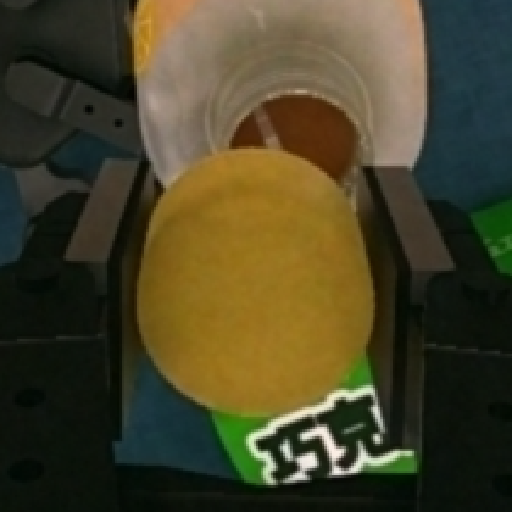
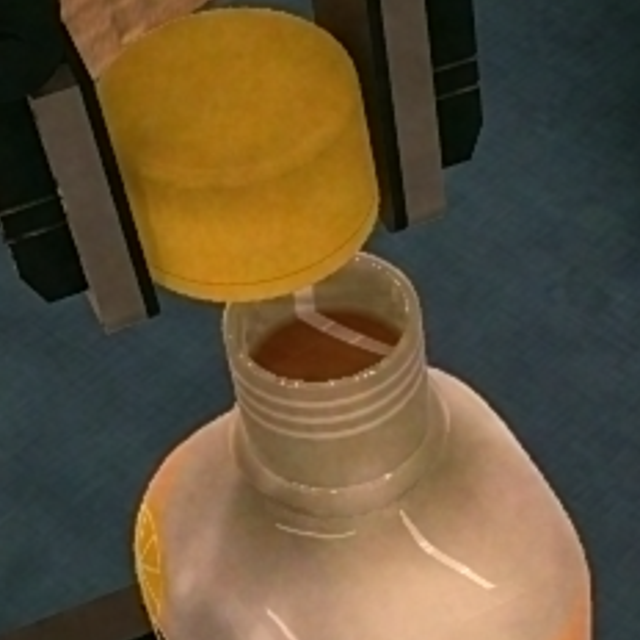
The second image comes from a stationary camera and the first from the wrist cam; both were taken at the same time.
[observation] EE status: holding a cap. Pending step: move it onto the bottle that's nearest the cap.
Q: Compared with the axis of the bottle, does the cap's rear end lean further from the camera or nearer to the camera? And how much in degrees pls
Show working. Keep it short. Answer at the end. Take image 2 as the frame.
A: Leading end at (250,211)
10 mm back along its center line: (236,146)
If it were straight, that would be at (239,147)
The difference has a component of 1.2 px further from the camera
At about 5.88 px/mm, that's 1.2 / 5.88 = 0.2 mm
Its rear end leans asin(0.2 / 10) = 1° that way, so its leading end points nearer to the camera
Answer: Further, 1 degree

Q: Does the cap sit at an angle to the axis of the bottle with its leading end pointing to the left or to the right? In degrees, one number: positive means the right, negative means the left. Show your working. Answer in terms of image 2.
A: Leading end at (250,211)
10 mm back along its center line: (236,146)
If it were straight, that would be at (239,147)
The difference has a component of 2.7 px to the left
At about 8.72 px/mm, that's 2.7 / 8.72 = 0.3 mm
Its rear end leans asin(0.3 / 10) = 2° that way, so its leading end points to the right
Answer: 2

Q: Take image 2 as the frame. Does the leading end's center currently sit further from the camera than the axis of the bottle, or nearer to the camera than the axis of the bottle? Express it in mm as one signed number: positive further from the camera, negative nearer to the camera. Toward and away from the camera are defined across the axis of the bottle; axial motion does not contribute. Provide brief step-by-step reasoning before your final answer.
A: Image 2: leading end at (250,211), bottle at (321,316)
Image 1: leading end at (253,250), bottle at (296,160)
Let g be the gap along the axis, d the offset away from image 2's camera, and s the offset to the right in image 2
s ≈ -6.5 mm
In image 2 it looks 13.4 mm out along the axis: 0.7 g + 0.72 d + 0.01 s = 13.4
In image 1 it looks 11.2 mm out along the axis: 0.36 g - 0.84 d + 0.4 s = 11.2
Solving: g = 25.1 mm, d = -5.7 mm
Answer: -5.7
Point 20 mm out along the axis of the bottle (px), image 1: (305,209)
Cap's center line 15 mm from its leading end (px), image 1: (254,298)
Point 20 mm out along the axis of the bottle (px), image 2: (303,202)
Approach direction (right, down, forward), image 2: [-0.01, 0.58, 0.81]
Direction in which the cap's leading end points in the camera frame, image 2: [0.03, 0.60, 0.80]
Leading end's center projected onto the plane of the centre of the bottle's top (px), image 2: (276,356)
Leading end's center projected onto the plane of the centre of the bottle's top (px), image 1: (249,183)
